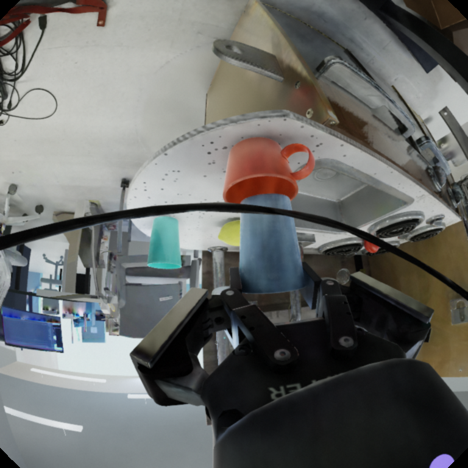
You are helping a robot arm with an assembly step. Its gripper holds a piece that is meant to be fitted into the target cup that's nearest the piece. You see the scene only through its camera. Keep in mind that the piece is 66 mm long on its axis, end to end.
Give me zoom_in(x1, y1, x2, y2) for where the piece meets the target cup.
zoom_in(170, 130, 340, 300)
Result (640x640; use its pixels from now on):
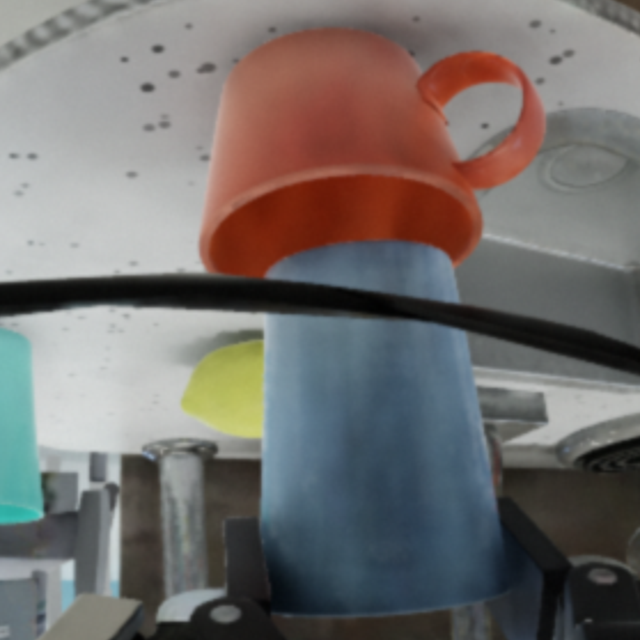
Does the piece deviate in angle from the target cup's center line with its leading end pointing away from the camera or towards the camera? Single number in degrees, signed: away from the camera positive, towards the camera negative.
-10
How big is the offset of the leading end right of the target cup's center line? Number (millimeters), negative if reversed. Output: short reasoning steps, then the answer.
Leading end at x=357, y=268, target cup at x=342, y=247
Gap along the axis ≈ 4.9 mm
Pushed straight in, it lands at x=354, y=246
Its miss has a component of 12.8 px right
Scale that way ≈ 4.89 px/mm
Offset = 12.8 / 4.89 = 2.6 mm
Answer: 2.6
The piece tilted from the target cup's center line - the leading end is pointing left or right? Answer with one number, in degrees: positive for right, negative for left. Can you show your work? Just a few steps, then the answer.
Leading end at x=357, y=268
50 mm back along its center line: x=379, y=518
If it were straight, that would be at x=383, y=515
The difference has a component of 4.4 px left
At about 5.3 px/mm, that's 4.4 / 5.3 = 0.8 mm
Its tail end leans asin(0.8 / 50) = 1° that way, so its leading end points right
Answer: 1
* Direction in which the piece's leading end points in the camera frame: [-0.06, -0.99, 0.14]
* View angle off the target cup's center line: 63°
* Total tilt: 10°
